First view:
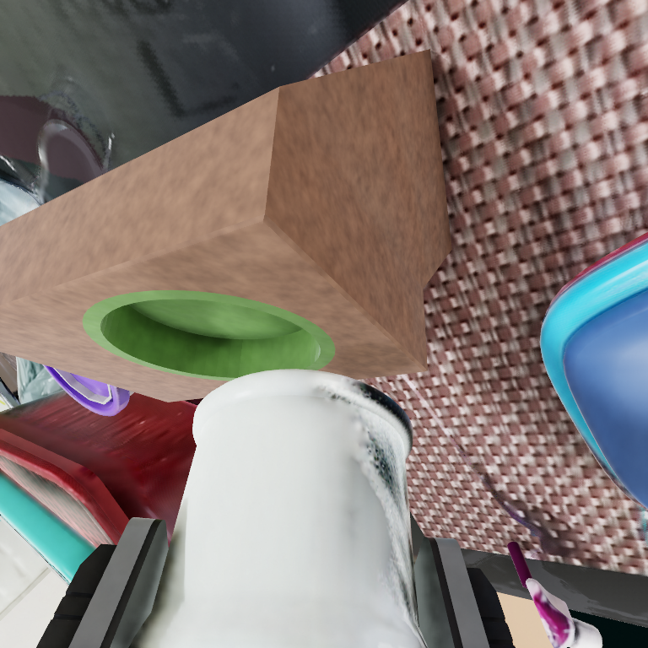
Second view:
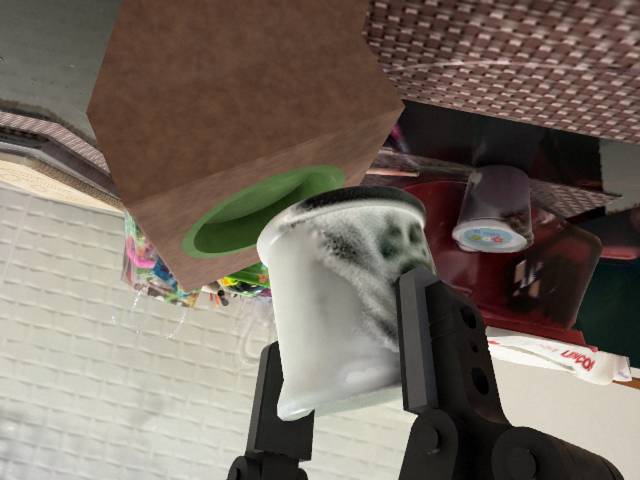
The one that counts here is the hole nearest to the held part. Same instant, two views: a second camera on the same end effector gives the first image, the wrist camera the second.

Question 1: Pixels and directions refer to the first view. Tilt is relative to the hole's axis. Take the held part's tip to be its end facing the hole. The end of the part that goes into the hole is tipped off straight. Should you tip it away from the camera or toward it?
toward
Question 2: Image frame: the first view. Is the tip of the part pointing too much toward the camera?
No
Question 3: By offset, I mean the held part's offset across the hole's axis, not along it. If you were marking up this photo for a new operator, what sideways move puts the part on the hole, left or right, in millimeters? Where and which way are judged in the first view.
Left, 30 mm
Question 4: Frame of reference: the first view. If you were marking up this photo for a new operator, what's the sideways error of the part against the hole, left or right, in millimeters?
Right, 30 mm
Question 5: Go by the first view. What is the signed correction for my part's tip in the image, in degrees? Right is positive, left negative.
-4°
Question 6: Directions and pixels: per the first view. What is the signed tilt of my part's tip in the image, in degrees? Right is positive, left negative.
4°
